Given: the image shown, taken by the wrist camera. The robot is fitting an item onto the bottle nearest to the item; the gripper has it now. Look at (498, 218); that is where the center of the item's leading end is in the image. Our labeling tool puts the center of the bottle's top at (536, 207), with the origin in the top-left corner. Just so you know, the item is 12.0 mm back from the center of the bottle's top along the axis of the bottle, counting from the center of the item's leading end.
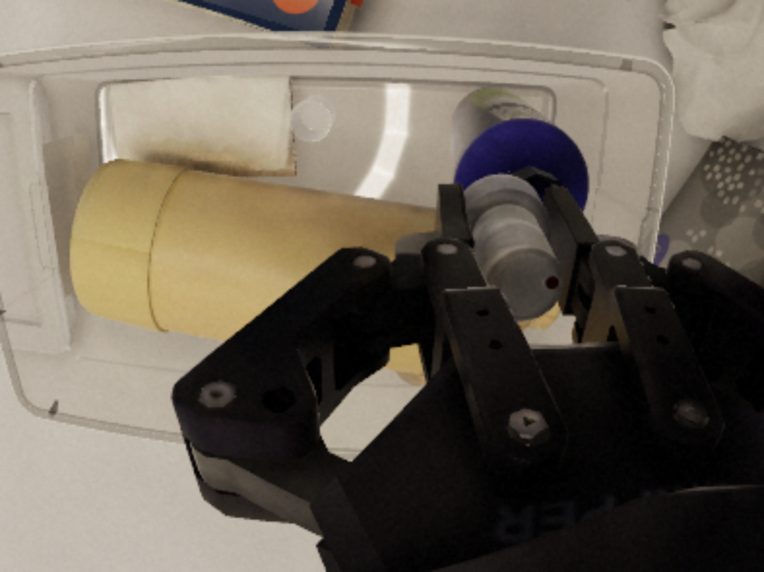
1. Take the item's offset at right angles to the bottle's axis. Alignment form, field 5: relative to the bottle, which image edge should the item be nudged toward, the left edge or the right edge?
Right edge
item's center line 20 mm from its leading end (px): (510, 242)
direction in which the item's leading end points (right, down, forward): [0.02, -0.30, 0.95]
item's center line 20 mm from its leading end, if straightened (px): (511, 240)
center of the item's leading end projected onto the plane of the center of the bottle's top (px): (492, 206)
